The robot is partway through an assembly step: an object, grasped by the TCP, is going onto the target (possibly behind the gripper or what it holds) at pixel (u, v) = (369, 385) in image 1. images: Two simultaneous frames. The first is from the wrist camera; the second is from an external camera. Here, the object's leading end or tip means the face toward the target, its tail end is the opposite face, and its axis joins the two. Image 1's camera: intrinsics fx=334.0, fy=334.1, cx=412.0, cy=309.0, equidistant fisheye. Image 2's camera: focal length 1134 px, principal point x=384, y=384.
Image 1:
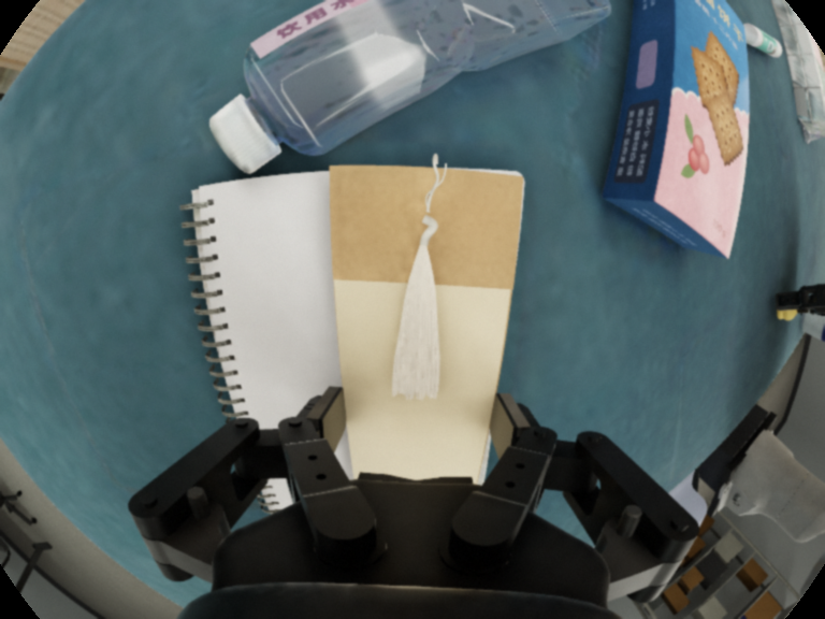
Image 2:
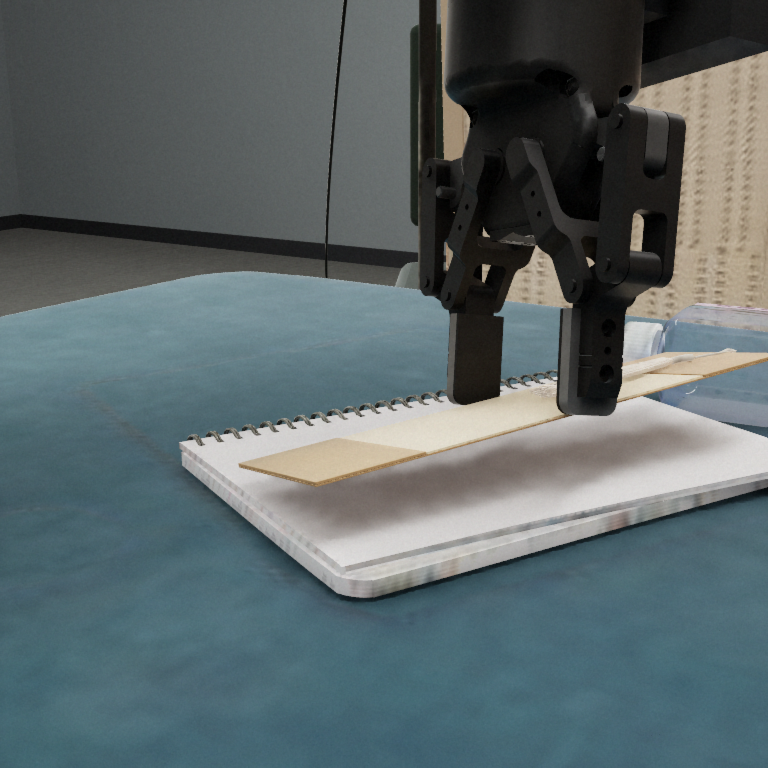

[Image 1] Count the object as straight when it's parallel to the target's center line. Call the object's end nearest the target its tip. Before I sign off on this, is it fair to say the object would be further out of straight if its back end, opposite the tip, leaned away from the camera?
Yes

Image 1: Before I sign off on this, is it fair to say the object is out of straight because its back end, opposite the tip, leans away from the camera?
Yes

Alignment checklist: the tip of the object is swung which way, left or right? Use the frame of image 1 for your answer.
right

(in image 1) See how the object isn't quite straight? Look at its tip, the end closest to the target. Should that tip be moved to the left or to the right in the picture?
Left

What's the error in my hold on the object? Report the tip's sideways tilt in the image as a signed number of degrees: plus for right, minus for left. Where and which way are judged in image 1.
13°

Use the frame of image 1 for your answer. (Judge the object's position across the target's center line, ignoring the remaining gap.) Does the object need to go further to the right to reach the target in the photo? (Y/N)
N

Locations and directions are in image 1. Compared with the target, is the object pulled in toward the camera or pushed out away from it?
Pushed out

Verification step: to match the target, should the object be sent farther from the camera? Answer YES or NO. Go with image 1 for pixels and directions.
NO

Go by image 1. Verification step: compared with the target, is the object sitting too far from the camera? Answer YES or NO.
YES
